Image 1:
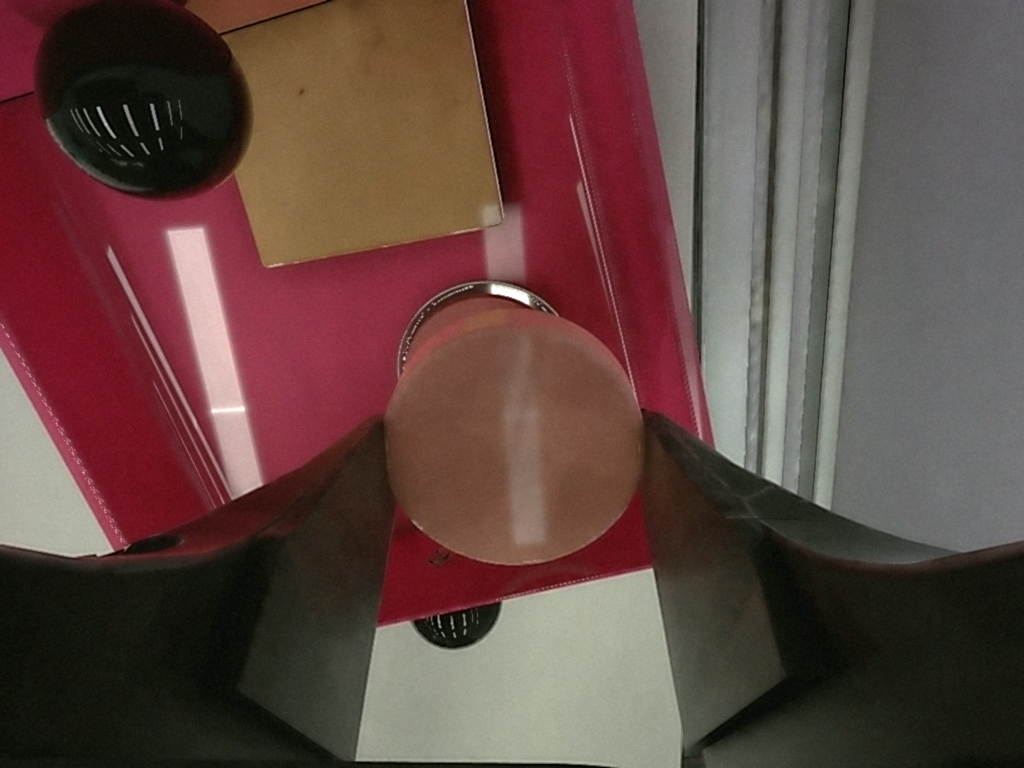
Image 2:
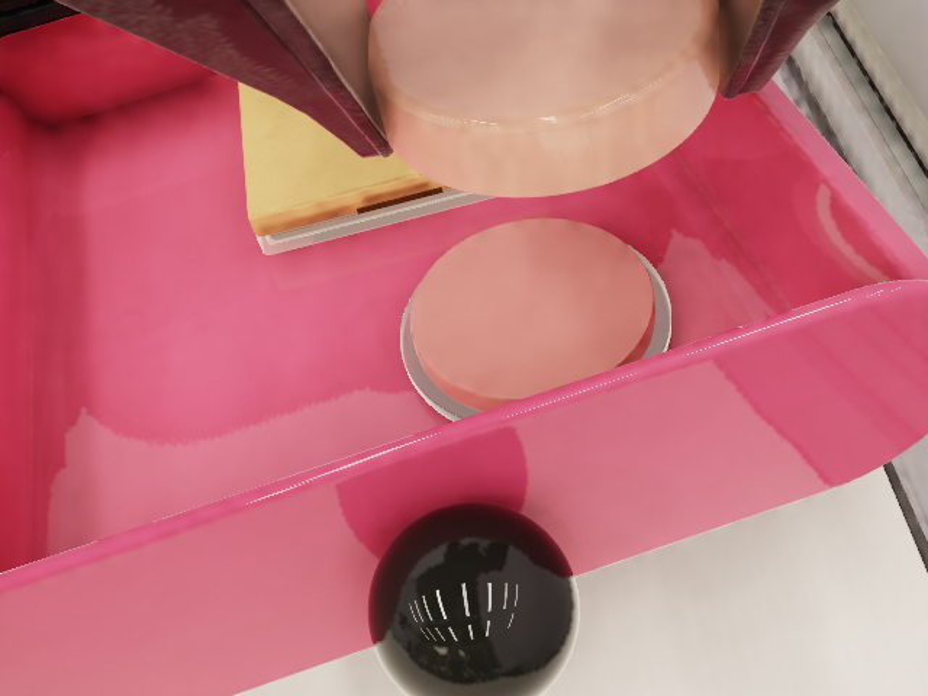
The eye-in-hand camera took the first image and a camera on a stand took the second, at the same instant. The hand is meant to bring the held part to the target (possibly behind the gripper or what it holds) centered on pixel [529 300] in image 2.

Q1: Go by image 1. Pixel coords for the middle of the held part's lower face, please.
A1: [513, 428]

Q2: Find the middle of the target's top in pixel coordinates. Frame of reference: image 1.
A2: [486, 377]

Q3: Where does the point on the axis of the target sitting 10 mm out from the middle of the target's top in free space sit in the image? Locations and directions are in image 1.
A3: [484, 389]

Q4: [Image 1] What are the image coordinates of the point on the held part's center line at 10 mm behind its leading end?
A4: [513, 447]

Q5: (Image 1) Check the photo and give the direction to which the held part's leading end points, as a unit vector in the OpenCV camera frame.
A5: [0.02, -0.34, 0.94]

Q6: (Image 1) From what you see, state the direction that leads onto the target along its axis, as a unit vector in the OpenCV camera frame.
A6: [0.01, -0.34, 0.94]

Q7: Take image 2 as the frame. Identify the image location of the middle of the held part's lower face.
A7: [545, 83]

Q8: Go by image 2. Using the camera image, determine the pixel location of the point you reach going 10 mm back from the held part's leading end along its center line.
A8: [538, 30]

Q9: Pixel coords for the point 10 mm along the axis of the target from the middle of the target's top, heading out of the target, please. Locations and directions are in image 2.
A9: [523, 265]

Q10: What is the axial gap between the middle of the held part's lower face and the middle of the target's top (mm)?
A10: 47.0

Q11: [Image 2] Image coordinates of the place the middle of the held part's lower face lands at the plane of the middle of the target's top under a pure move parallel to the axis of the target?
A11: [570, 280]

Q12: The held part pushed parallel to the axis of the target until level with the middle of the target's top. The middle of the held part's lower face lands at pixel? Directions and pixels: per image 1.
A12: [515, 364]

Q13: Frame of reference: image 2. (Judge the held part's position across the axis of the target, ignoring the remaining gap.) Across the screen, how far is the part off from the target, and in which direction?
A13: 8.6 mm to the right

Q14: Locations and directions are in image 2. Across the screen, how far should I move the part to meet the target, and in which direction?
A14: 8.6 mm to the left

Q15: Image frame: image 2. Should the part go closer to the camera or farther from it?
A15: Closer
